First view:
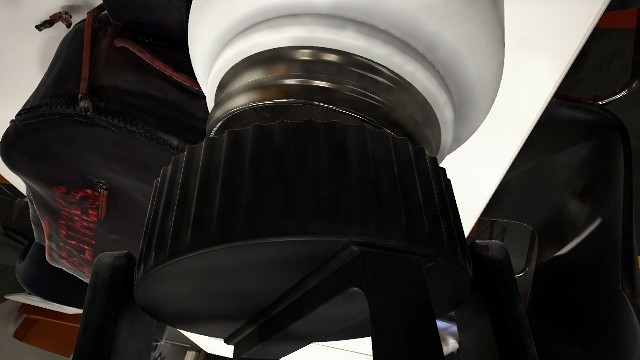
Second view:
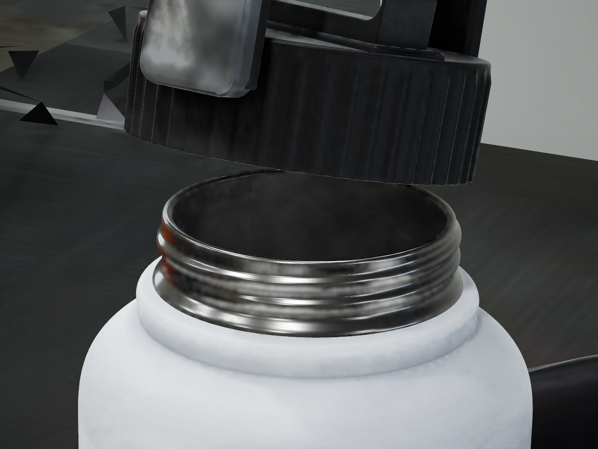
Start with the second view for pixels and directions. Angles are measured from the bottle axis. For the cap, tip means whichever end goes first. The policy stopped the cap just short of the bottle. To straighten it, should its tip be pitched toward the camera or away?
Its tip should be pitched away from the camera.
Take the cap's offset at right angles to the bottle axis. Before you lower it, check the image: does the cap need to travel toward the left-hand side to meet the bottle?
No
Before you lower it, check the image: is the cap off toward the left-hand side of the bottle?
Yes
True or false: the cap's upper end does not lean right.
false
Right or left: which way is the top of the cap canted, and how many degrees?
Right, 7 degrees
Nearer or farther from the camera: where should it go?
nearer
